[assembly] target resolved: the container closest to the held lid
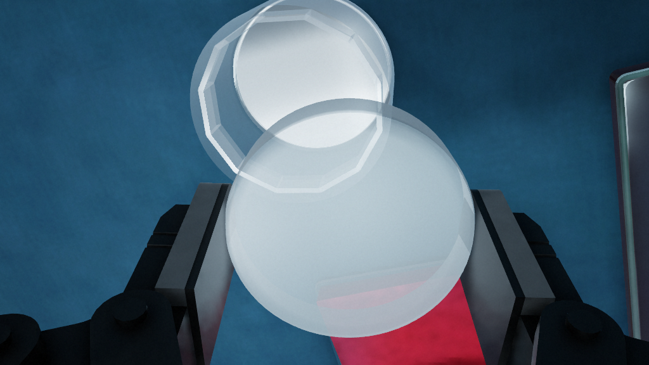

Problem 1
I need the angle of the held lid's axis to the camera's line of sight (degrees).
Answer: 24 degrees

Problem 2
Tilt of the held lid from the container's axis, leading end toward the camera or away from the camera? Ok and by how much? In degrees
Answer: Away, 6 degrees

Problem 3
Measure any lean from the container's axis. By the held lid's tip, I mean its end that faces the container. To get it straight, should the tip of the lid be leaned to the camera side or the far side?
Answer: Lean it 6° to the camera side.

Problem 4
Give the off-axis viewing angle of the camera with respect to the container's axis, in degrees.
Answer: 21 degrees

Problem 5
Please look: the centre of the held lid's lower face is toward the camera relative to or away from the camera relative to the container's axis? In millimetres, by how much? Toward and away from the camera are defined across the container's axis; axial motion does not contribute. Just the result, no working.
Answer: Away, 12 mm

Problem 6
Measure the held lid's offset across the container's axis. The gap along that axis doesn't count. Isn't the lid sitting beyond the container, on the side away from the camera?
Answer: Yes

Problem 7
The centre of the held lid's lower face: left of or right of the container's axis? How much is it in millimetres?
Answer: Right, 22 mm

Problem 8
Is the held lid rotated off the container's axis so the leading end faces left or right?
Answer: Left

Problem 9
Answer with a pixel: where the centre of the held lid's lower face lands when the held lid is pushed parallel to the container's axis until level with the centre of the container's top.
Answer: (354, 181)

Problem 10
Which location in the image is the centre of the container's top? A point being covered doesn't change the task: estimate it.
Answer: (290, 110)

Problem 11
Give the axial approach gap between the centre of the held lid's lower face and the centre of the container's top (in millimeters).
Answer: 17 mm

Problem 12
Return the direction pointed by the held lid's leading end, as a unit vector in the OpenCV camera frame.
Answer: [0.02, -0.35, 0.93]

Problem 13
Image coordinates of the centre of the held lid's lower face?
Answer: (348, 211)
